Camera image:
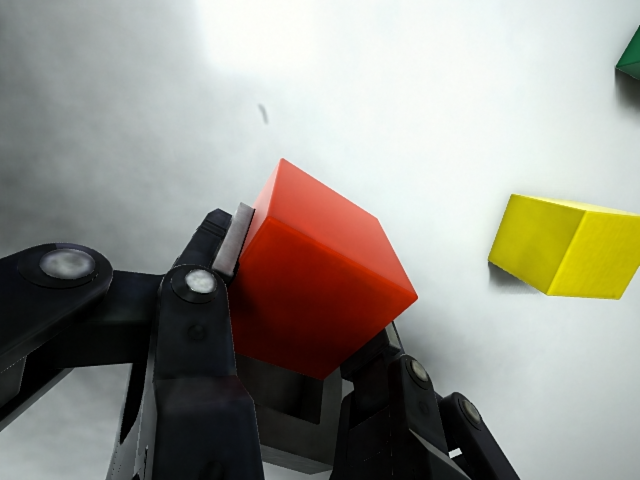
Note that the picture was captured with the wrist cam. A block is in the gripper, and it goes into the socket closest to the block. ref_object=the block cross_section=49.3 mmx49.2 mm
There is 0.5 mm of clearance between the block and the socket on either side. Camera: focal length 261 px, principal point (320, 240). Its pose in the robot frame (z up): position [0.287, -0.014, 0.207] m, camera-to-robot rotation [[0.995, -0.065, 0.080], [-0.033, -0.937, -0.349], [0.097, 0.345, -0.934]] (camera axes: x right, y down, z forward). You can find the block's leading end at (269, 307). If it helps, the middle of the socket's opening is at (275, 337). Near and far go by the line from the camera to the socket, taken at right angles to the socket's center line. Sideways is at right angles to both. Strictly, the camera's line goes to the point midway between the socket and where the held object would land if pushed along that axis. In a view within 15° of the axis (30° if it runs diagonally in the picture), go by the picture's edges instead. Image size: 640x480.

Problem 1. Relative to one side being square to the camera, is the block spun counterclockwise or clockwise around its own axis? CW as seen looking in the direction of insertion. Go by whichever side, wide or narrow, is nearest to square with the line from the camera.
Counterclockwise
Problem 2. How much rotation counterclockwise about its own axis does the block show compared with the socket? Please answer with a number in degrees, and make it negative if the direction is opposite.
5
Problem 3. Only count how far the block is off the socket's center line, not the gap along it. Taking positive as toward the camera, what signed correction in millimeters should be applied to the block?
+3 mm
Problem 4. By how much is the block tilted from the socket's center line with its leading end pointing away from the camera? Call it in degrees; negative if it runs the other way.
-10
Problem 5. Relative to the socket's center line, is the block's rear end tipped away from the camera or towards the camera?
Away
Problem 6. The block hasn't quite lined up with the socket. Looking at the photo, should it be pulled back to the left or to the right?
It should be pulled back to the right.
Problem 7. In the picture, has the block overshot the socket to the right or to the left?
It has overshot to the left.
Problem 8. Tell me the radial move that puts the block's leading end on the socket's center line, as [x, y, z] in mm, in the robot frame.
[5.1, -6.6, 6.5]
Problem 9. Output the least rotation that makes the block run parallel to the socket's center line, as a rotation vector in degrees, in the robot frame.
[8, -6, 1]
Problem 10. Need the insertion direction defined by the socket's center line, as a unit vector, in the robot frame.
[-0.52, -0.77, -0.37]
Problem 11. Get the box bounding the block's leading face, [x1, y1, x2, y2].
[188, 247, 323, 382]
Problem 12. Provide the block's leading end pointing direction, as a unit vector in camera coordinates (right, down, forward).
[-0.56, 0.71, 0.42]
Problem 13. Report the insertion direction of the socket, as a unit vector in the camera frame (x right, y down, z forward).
[-0.53, 0.63, 0.57]
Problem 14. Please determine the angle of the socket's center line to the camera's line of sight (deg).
34
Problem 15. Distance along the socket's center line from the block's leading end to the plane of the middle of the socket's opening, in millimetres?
7 mm
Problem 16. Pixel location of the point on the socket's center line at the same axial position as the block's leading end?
(283, 329)
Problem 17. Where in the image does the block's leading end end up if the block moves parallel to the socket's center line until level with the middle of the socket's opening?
(262, 315)
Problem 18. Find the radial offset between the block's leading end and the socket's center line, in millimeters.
11
